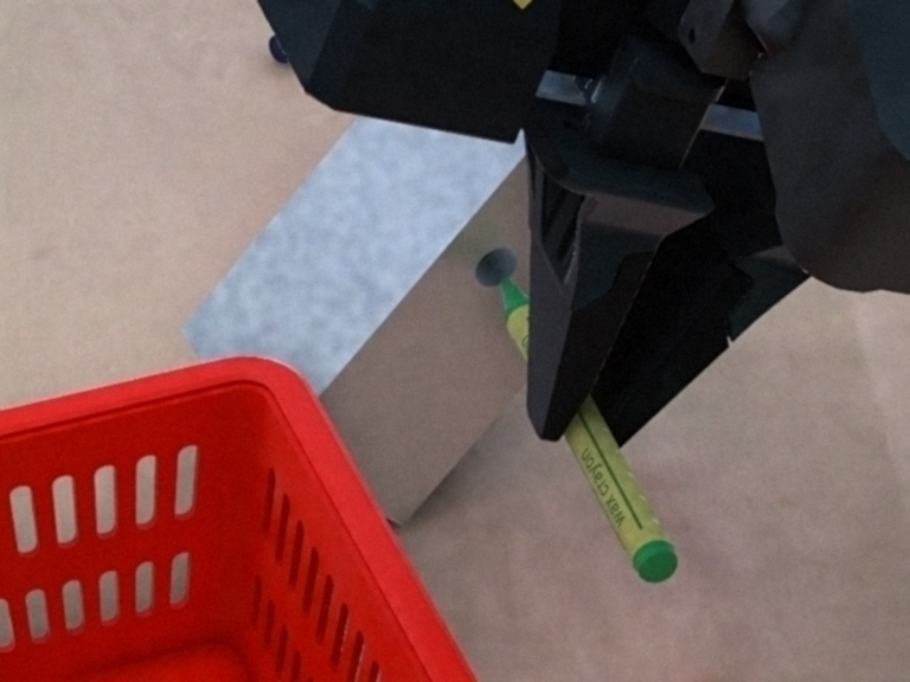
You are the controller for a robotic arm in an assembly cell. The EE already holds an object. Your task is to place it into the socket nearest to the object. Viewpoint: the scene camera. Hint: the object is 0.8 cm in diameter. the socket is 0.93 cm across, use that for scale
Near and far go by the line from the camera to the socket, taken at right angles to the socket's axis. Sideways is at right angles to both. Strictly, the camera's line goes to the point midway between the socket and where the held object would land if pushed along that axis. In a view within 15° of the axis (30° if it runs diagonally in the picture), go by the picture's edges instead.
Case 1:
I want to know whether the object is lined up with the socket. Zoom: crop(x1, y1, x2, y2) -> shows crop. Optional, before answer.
crop(460, 200, 580, 320)
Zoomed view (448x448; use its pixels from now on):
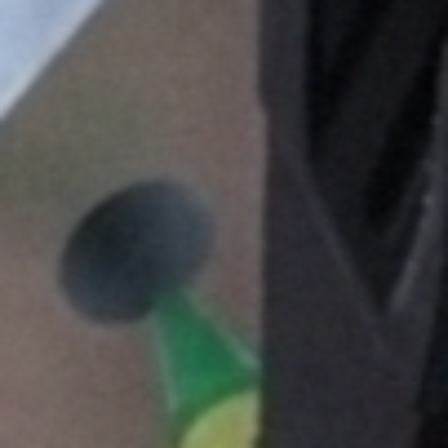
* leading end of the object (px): (170, 304)
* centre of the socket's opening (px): (136, 252)
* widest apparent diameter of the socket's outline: 175 px
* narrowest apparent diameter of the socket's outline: 124 px
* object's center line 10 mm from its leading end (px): (227, 410)
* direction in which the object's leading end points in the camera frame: [-0.29, -0.57, 0.77]
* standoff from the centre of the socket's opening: 3.0 mm
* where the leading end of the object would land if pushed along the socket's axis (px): (145, 273)
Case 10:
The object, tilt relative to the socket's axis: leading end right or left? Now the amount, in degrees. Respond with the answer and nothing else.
right, 6°
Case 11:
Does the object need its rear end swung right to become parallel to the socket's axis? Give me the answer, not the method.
yes
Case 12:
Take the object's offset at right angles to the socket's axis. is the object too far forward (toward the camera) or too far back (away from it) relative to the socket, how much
too far back, 1.6 mm
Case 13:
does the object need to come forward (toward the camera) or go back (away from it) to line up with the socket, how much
forward, 1.6 mm
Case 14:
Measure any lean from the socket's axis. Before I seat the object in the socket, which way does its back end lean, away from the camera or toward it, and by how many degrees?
Toward the camera, by 6 degrees.
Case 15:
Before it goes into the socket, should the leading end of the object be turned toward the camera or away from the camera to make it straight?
toward
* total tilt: 9°
